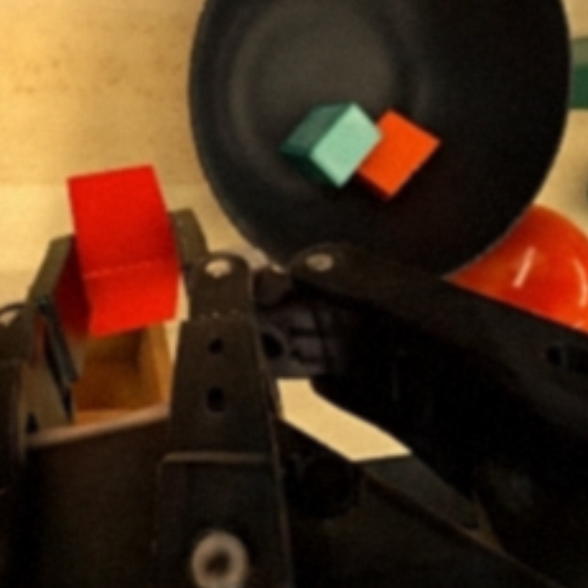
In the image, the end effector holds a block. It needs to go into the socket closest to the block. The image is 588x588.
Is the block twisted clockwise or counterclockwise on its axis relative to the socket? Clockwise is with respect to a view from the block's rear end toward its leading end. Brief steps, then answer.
Across its leading end, its midline runs from (83,287) to (163,271)
Matched to the socket, that would run from (83,283) to (163,275)
So it's rolled about 6° counterclockwise
=> Counterclockwise
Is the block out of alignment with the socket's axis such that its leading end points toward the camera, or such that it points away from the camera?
Away
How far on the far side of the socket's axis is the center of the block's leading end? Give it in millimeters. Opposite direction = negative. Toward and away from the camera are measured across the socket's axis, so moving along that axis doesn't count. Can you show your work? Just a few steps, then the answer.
Leading end at (123,279), socket at (113,358)
Gap along the axis ≈ 26.0 mm
Pushed straight in, it lands at (113,334)
Its miss has a component of 23.9 px away from the camera
Scale that way ≈ 2.26 px/mm
Offset = 23.9 / 2.26 = 10.6 mm
=> 10.6
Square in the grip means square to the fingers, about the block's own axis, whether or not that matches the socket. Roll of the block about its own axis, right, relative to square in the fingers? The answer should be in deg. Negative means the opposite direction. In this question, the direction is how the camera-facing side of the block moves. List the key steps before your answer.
Across its leading end, its midline runs from (83,287) to (163,271)
Square in the fingers, that would run from (83,284) to (163,274)
So it's rolled about 5° right
=> 5
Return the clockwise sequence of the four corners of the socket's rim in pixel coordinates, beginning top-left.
(69,316), (146,317), (163,408), (70,411)
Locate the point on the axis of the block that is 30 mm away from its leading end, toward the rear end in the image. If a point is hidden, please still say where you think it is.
(121,227)
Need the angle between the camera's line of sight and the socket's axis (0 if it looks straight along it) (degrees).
41°
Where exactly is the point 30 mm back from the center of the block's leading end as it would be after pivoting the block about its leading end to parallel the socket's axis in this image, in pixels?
(137,205)
